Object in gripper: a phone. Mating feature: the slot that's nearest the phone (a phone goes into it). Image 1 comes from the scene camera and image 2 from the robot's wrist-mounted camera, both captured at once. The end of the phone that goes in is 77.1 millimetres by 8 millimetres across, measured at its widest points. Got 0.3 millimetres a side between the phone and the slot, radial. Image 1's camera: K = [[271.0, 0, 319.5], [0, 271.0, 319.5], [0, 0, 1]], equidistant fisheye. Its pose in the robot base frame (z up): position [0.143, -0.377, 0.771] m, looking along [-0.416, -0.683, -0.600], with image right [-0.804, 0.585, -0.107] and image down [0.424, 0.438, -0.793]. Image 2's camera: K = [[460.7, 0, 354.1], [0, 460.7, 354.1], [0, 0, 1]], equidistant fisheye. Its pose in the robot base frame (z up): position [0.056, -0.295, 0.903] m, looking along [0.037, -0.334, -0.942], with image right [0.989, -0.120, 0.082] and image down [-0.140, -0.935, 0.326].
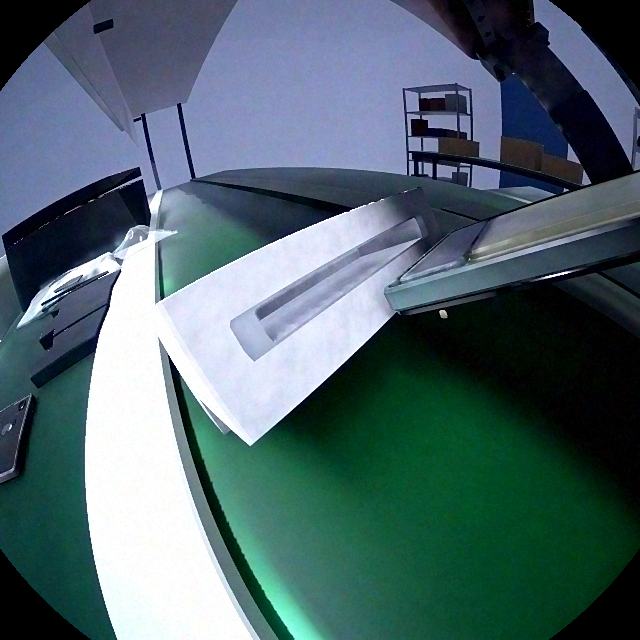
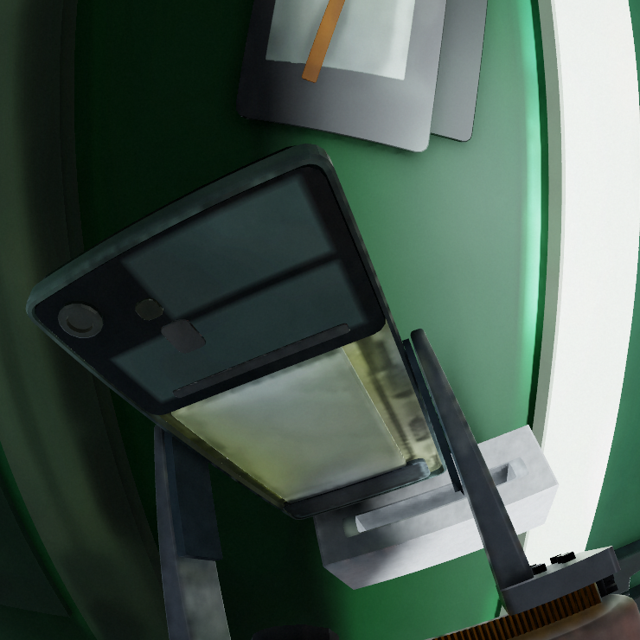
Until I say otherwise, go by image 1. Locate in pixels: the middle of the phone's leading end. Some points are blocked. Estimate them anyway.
[429, 262]

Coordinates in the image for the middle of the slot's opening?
[366, 260]

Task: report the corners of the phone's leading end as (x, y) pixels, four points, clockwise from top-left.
[377, 291], [449, 232], [455, 247], [390, 317]

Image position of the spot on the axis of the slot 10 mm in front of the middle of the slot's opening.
[392, 251]

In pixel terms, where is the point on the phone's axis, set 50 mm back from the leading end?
[556, 222]

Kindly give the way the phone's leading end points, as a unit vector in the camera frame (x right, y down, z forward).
[-0.62, 0.16, 0.77]

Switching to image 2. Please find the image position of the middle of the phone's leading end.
[369, 491]

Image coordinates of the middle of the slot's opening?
[436, 498]

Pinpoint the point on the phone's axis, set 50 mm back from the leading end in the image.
[333, 451]

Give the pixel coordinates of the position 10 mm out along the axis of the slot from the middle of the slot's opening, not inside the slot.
[434, 490]

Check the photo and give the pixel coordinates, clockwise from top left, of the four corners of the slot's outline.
[354, 516], [509, 462], [516, 477], [358, 532]

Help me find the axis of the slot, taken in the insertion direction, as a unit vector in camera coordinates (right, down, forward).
[0.24, 0.63, 0.74]

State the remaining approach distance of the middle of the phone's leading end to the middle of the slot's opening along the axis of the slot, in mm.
3.8 mm

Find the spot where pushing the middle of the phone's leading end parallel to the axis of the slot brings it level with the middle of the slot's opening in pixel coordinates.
[370, 494]

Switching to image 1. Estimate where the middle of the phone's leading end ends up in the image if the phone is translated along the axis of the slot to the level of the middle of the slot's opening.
[420, 264]

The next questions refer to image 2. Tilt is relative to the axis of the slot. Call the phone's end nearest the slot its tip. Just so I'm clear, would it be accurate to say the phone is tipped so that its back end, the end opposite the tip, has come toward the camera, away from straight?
Yes

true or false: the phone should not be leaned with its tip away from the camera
true

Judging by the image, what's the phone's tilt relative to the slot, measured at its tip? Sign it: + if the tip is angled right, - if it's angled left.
4.7°

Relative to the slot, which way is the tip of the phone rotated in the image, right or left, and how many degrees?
Right, 4.7 degrees

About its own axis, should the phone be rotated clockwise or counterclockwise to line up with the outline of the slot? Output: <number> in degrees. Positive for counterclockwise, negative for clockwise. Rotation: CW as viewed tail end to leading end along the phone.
1.5

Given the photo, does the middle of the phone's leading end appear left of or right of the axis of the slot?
Left

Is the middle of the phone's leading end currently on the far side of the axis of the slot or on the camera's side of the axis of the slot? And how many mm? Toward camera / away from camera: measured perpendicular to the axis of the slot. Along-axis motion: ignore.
Far side, 14.9 mm

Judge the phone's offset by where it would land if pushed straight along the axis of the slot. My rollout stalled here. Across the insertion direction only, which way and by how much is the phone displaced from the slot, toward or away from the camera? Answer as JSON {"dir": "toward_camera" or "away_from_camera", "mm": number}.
{"dir": "away_from_camera", "mm": 14.9}
